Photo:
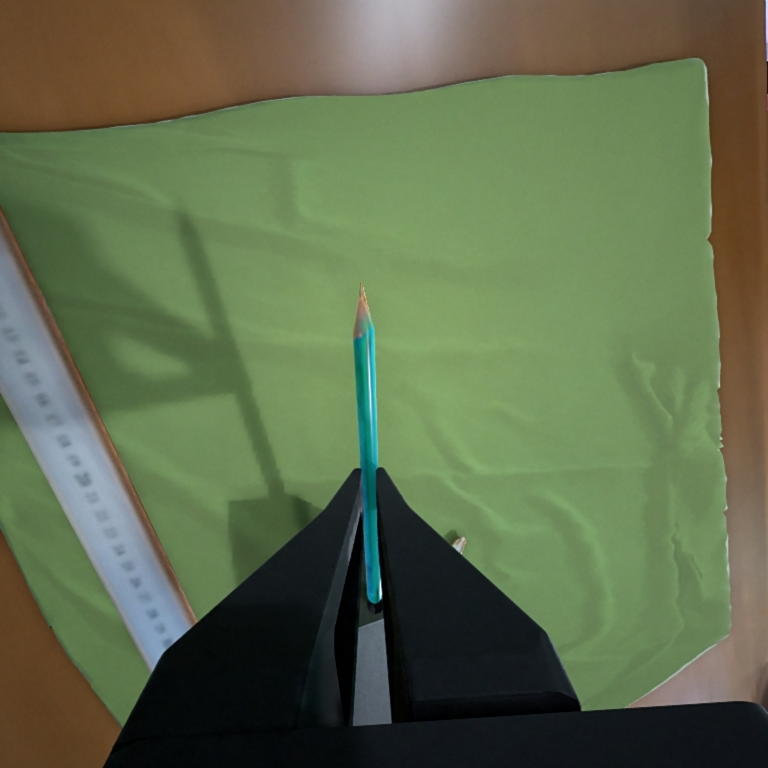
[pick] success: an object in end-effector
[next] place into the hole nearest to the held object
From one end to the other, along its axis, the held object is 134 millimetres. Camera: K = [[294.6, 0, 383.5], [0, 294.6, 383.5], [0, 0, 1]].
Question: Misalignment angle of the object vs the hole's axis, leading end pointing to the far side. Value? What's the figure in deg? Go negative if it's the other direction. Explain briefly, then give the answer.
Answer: Leading end at (374, 595)
50 mm back along its center line: (370, 509)
If it were straight, that would be at (371, 491)
The difference has a component of 14.6 px to the near side
At about 1.28 px/mm, that's 14.6 / 1.28 = 11.4 mm
Its back end leans asin(11.4 / 50) = 13° that way, so its leading end points to the far side
Final answer: 13

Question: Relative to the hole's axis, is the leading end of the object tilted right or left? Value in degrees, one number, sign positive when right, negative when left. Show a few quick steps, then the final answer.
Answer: Leading end at (374, 595)
50 mm back along its center line: (370, 509)
If it were straight, that would be at (371, 491)
The difference has a component of 1.3 px left
At about 2.45 px/mm, that's 1.3 / 2.45 = 0.5 mm
Its back end leans asin(0.5 / 50) = 1° that way, so its leading end points right
Final answer: 1
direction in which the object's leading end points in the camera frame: [0.02, 0.93, 0.36]
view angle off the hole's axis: 45 degrees
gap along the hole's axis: 2.9 mm
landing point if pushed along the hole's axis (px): (374, 601)
